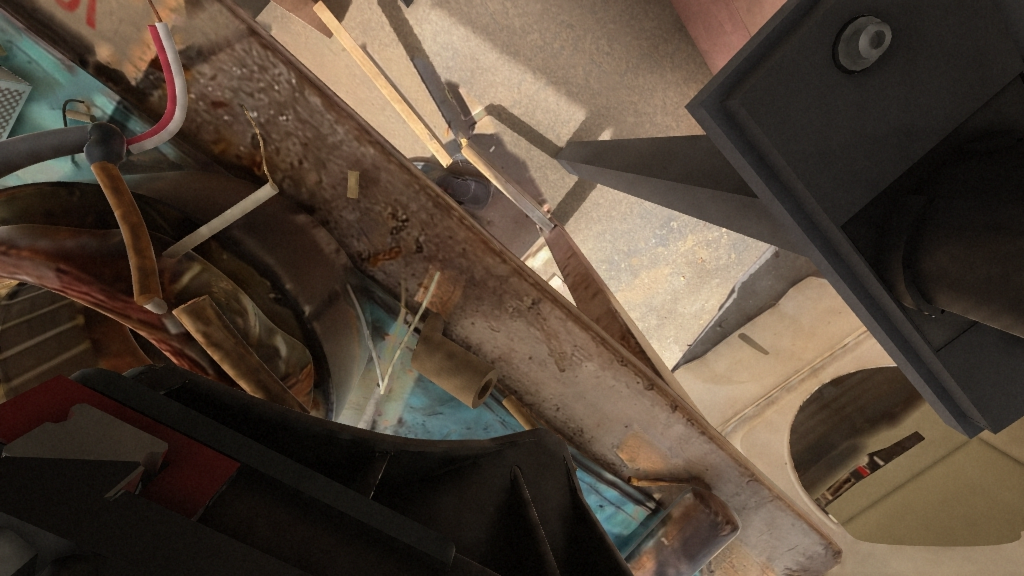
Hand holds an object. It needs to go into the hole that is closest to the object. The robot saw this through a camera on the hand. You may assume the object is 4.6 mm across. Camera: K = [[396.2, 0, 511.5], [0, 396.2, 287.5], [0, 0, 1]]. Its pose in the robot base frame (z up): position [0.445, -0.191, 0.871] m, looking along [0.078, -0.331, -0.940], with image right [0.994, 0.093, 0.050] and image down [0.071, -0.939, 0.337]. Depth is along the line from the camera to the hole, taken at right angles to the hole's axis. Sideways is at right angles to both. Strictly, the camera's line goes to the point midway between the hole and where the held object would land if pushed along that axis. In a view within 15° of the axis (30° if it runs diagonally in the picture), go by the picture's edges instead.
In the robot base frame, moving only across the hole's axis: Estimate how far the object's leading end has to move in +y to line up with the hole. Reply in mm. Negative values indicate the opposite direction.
4.5
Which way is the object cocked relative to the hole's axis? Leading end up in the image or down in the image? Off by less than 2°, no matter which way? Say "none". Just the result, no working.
up
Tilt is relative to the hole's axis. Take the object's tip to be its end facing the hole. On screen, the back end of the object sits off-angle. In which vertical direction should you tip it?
Up
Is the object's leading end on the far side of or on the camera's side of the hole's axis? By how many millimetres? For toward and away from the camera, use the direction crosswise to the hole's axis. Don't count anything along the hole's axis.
far side, 8.3 mm
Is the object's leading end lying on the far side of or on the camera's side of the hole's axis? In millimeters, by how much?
far side, 8.3 mm
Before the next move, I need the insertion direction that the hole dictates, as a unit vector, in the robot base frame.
[-0.83, 0.21, -0.53]
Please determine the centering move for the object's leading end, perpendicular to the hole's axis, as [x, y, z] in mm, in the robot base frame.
[-3.0, 4.5, 6.4]
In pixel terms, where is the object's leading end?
(506, 399)
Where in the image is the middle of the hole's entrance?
(485, 389)
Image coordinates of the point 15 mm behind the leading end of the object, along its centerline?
(532, 428)
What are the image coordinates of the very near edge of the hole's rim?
(482, 386)
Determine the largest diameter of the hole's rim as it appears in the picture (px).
26 px
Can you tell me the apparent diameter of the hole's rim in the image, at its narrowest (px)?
7 px
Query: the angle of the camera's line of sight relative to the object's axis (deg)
75°
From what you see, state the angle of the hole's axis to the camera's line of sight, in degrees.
73°
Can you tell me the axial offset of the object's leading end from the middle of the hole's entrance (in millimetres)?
7.1 mm
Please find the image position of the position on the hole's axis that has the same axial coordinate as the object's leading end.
(500, 398)
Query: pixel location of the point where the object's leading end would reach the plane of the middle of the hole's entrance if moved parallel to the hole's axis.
(492, 389)
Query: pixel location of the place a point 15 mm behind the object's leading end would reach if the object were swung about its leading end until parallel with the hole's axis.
(539, 420)
